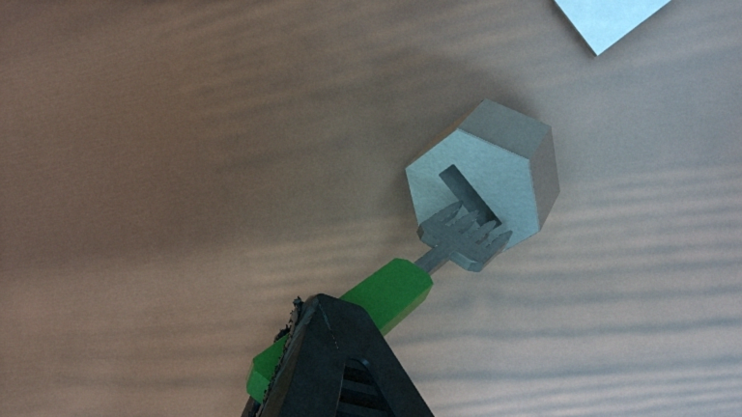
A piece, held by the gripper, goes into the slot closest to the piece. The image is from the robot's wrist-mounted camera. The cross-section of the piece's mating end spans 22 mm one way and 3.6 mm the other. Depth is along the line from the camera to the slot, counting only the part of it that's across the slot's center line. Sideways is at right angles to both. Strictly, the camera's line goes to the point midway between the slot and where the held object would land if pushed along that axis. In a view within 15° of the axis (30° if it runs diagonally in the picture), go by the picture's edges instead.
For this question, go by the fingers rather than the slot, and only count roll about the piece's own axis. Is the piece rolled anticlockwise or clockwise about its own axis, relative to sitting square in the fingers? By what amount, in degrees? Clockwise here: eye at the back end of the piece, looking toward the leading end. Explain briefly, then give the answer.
Across its leading end, its midline runs from (458, 203) to (511, 236)
Square in the fingers, that would run from (464, 195) to (505, 243)
So it's rolled about 20° anticlockwise
Answer: 20° anticlockwise
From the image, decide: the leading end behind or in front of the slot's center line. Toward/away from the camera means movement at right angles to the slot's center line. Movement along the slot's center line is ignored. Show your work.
Leading end at (484, 219), slot at (470, 199)
Gap along the axis ≈ 2.9 mm
Pushed straight in, it lands at (487, 215)
Its miss has a component of 4.2 px away from the viewer
Scale that way ≈ 2.59 px/mm
Offset = 4.2 / 2.59 = 1.6 mm
Answer: behind
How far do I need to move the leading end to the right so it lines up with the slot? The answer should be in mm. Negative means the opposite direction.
-7.7
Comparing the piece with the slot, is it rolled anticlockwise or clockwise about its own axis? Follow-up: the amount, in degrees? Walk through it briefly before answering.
Across its leading end, its midline runs from (458, 203) to (511, 236)
Matched to the slot, that would run from (467, 194) to (502, 245)
So it's rolled about 27° anticlockwise
Answer: 27° anticlockwise
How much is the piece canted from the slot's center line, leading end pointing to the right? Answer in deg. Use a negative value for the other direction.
8
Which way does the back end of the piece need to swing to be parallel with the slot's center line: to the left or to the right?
right
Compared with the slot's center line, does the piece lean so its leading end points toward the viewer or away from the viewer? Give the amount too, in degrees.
7° away
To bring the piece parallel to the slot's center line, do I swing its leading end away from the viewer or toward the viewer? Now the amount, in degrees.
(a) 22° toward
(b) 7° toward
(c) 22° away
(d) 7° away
b
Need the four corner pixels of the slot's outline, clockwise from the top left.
(437, 174), (453, 163), (502, 223), (486, 233)
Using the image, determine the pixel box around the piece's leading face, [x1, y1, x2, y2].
[456, 199, 514, 240]
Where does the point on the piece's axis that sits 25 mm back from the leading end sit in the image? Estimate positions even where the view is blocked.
(454, 243)
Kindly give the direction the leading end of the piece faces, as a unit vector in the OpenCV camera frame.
[0.49, -0.26, 0.83]
